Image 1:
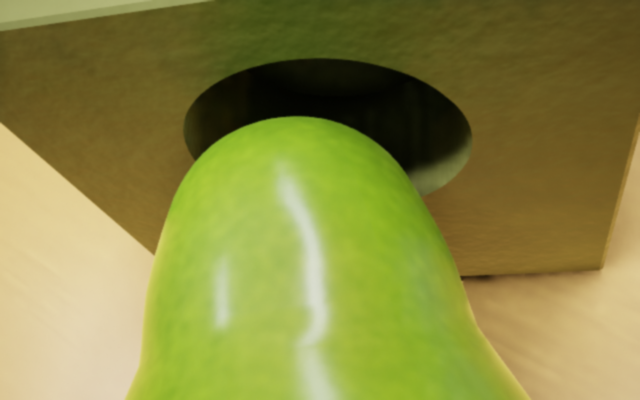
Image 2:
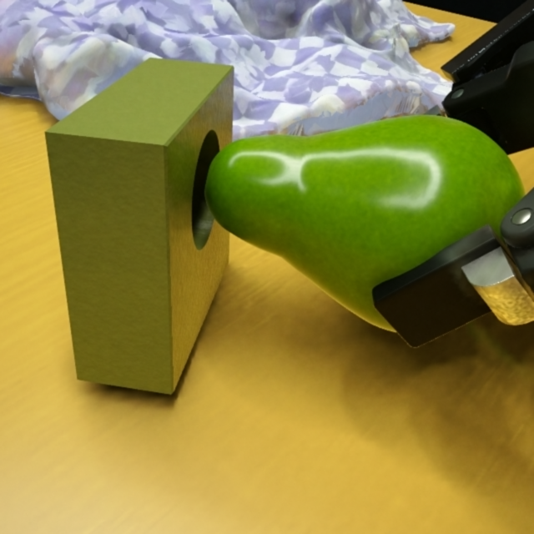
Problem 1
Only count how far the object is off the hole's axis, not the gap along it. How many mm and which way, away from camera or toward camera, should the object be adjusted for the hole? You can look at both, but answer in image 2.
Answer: 6.5 mm away from the camera.
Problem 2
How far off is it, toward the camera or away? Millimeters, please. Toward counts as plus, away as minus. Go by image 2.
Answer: +6.5 mm
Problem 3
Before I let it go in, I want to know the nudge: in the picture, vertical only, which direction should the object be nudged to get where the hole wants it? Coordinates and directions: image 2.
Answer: Down
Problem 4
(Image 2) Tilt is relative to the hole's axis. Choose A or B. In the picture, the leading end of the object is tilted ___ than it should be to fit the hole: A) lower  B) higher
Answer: B
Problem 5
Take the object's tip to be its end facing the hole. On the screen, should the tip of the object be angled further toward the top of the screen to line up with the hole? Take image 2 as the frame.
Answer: No
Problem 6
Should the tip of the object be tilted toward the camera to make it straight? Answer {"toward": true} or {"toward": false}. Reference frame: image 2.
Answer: {"toward": false}
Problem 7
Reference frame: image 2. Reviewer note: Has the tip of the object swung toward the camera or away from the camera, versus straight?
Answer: The tip has swung 12° toward the camera.
